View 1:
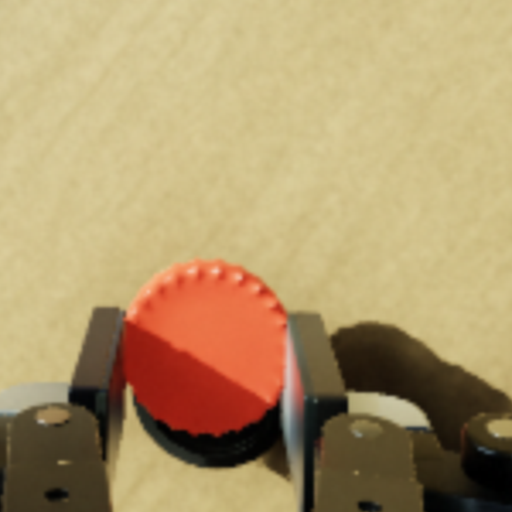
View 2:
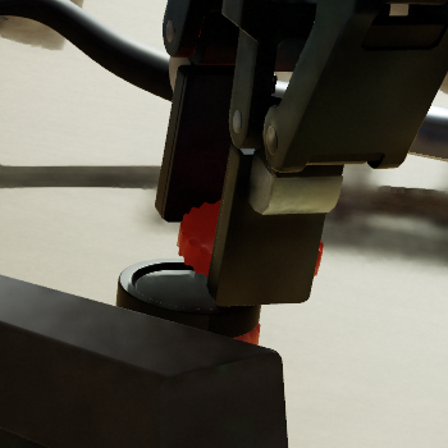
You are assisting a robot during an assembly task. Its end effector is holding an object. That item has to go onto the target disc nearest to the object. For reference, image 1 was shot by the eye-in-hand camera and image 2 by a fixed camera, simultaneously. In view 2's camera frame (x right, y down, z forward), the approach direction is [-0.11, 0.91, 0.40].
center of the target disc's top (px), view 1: (210, 392)
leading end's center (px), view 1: (206, 339)
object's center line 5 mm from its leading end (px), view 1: (207, 350)
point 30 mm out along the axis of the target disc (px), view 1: (191, 474)
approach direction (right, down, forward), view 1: [0.15, -0.09, 0.99]
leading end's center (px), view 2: (247, 258)
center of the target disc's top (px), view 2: (190, 285)
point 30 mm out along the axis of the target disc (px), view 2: (204, 157)
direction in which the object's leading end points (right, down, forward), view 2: [-0.15, 0.85, 0.50]
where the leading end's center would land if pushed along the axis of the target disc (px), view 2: (245, 281)
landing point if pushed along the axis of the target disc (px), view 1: (210, 327)
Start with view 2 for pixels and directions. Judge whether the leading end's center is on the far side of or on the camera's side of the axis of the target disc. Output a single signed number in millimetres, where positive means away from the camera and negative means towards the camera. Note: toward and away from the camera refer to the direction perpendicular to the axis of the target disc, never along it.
+5.5
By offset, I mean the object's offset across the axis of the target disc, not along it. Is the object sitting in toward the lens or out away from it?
out
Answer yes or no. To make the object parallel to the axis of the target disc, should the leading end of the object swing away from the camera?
no
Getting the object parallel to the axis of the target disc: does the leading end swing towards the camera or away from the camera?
towards
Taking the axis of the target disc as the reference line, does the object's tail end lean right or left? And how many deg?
right, 2.7°
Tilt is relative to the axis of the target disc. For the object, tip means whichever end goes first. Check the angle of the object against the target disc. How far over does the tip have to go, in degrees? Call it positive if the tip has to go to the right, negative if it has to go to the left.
+2.7°
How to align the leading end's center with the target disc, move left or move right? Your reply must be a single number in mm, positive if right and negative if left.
-11.9
